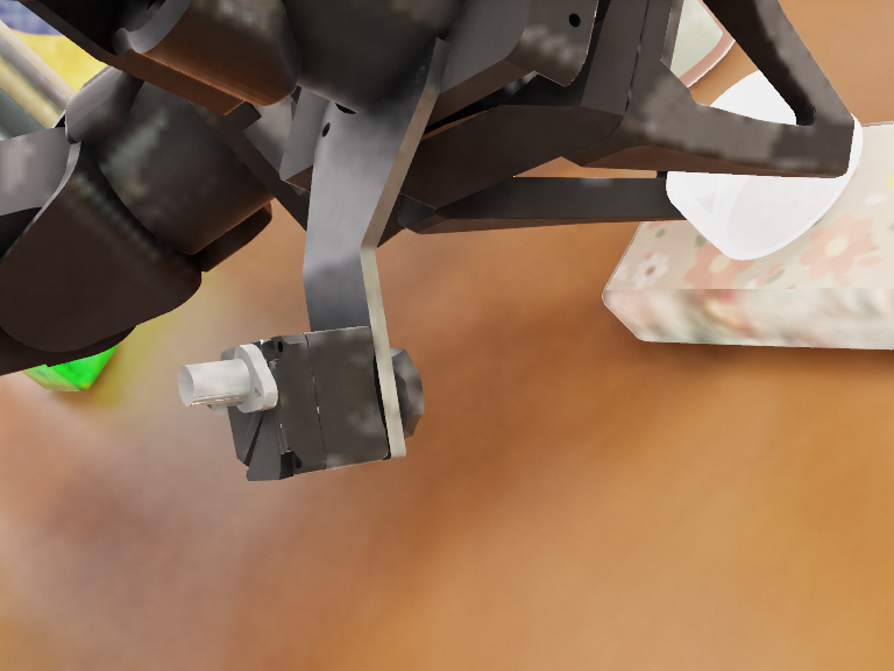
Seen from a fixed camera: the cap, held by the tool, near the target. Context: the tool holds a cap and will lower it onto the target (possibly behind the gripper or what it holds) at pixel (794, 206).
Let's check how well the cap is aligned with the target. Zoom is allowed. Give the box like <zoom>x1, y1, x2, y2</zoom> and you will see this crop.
<zoom>350, 0, 840, 490</zoom>
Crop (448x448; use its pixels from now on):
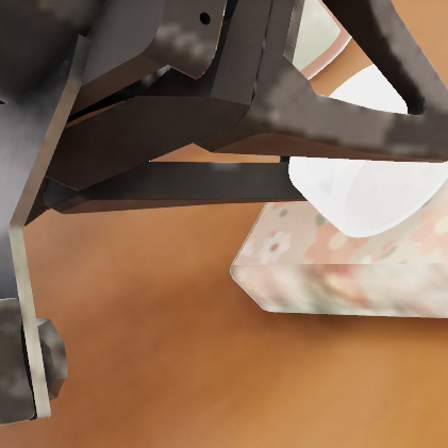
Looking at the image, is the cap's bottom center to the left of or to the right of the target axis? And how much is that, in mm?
right, 2.0 mm
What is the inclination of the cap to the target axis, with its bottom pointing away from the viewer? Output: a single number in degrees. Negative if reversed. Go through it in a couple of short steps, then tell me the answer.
Bottom at (400, 170)
10 mm back along its center line: (375, 147)
If it were straight, that would be at (380, 145)
The difference has a component of 2.4 px away from the viewer
At about 2.11 px/mm, that's 2.4 / 2.11 = 1.1 mm
Its upper end leans asin(1.1 / 10) = 6° that way, so its bottom points toward the viewer
Answer: -6
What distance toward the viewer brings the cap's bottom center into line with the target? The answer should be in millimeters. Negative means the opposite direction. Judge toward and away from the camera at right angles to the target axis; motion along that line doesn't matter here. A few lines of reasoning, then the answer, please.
Bottom at (400, 170), target at (405, 189)
Gap along the axis ≈ 4.5 mm
Pushed straight on, it lands at (409, 181)
Its miss has a component of 3.1 px away from the viewer
Scale that way ≈ 2.19 px/mm
Offset = 3.1 / 2.19 = 1.4 mm
Answer: 1.4
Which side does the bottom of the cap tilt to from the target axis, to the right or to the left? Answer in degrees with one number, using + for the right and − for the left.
7
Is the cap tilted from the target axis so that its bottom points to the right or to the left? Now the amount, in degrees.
right, 7°
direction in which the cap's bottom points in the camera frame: [0.74, 0.57, 0.36]
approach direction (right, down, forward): [0.64, 0.59, 0.49]
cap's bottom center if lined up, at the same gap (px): (396, 178)
